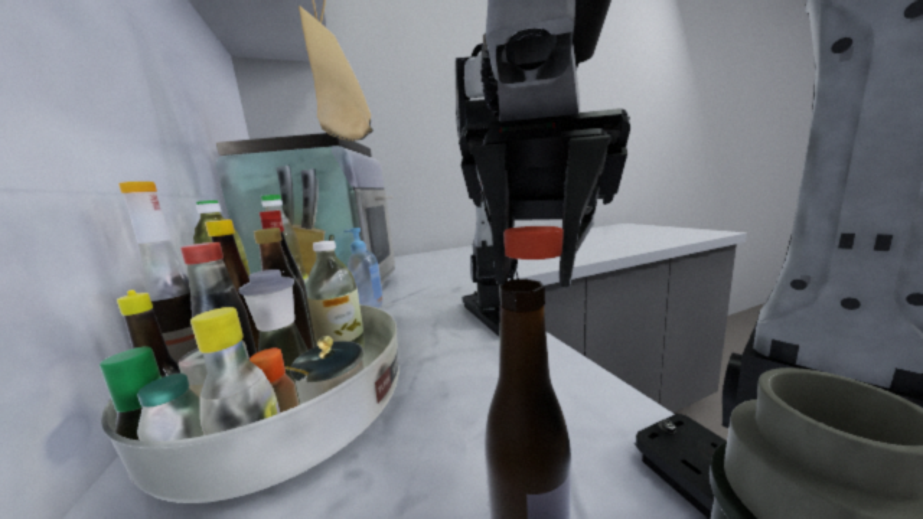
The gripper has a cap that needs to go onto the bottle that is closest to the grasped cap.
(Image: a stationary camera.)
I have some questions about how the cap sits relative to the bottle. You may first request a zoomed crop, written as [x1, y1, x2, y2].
[460, 190, 610, 340]
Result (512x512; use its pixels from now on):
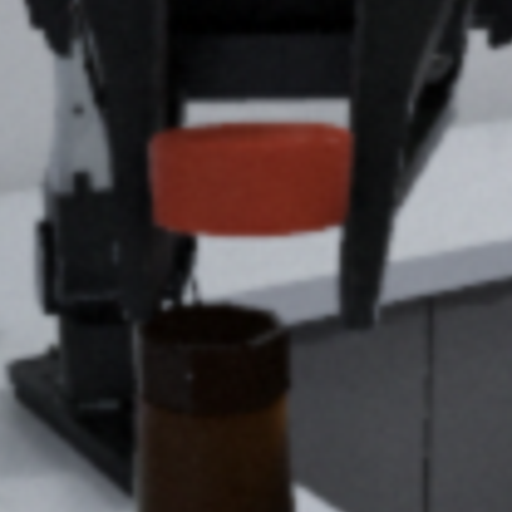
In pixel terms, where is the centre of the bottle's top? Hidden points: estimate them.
(208, 324)
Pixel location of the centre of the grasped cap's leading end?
(248, 220)
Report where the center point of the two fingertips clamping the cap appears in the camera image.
(245, 306)
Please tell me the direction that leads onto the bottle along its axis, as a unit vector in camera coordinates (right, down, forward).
[0.08, 0.97, 0.22]
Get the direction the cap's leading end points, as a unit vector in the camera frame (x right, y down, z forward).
[0.06, 0.98, 0.19]
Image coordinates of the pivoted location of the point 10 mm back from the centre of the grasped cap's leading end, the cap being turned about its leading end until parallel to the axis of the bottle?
(247, 157)
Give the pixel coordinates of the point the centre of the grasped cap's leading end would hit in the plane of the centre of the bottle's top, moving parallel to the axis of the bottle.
(251, 324)
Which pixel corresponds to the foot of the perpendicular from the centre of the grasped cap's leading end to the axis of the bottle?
(204, 221)
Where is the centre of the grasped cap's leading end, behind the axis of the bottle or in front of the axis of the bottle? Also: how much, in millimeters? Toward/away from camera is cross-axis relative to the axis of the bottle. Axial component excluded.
Can't tell exactly from this view: somewhere between 7.0 mm in front and 4.0 mm behind. I'd look again from closer, or from another side.
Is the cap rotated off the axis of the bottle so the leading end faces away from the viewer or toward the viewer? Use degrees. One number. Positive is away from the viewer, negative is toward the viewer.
-2
